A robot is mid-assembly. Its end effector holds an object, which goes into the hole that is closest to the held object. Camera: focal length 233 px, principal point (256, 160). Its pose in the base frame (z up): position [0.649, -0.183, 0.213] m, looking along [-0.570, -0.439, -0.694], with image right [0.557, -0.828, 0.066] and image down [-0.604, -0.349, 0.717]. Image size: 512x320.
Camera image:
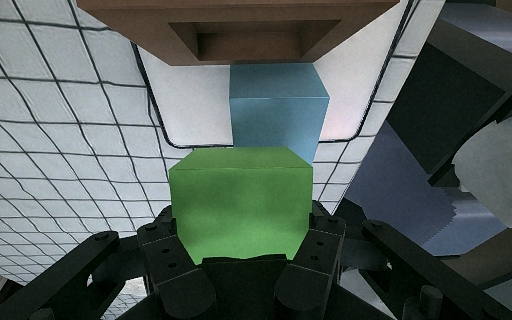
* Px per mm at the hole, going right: 1.7

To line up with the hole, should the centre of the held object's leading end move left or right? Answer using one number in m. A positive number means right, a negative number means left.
0.0092

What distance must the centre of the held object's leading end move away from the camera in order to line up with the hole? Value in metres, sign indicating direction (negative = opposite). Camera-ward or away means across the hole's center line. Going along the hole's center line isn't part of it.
0.0011
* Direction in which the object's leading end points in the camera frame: [-0.02, -0.98, -0.20]

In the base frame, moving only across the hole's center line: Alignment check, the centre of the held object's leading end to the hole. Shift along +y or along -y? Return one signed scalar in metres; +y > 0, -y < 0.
-0.0080

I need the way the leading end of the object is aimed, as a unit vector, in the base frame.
[0.70, 0.44, -0.57]

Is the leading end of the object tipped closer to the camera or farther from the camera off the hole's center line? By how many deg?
0°
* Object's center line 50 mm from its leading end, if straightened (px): (245, 226)
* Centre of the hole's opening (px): (252, 45)
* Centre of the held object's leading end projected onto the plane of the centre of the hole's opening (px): (236, 45)
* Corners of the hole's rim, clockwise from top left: (166, 22), (342, 19), (300, 58), (199, 61)
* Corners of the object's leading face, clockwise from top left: (167, 169), (195, 147), (286, 145), (314, 165)

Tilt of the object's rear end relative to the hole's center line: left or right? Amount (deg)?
Left, 1°

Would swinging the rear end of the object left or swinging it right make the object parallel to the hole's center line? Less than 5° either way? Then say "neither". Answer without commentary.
neither

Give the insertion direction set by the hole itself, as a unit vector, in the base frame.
[0.69, 0.46, -0.56]
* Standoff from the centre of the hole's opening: 0.0644 m
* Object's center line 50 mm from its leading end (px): (244, 227)
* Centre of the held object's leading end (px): (242, 154)
